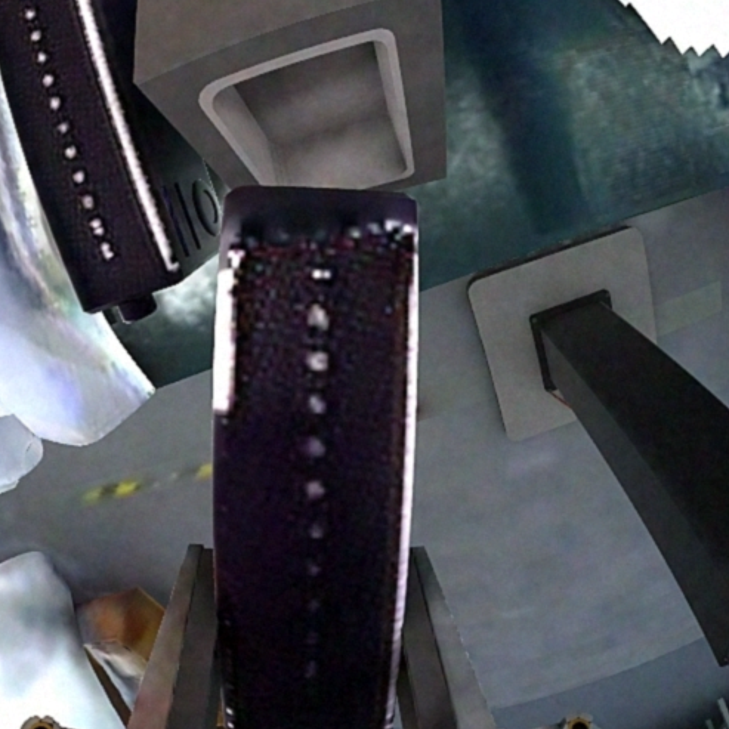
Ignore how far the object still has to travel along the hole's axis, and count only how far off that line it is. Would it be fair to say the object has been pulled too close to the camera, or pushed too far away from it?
pushed
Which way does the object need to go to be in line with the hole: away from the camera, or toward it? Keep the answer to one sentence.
It needs to go toward the camera.
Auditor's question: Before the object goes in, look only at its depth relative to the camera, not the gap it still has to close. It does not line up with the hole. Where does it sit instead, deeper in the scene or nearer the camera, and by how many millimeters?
Deeper in the scene, 8 mm
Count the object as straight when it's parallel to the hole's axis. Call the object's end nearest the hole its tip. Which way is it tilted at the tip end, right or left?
right
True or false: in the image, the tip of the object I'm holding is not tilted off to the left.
True
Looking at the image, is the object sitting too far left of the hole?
Yes
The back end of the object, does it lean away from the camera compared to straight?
Yes
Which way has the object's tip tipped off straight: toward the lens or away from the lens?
Toward the lens, by 8°.
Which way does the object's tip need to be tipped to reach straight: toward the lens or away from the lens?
Away from the lens, by 8°.
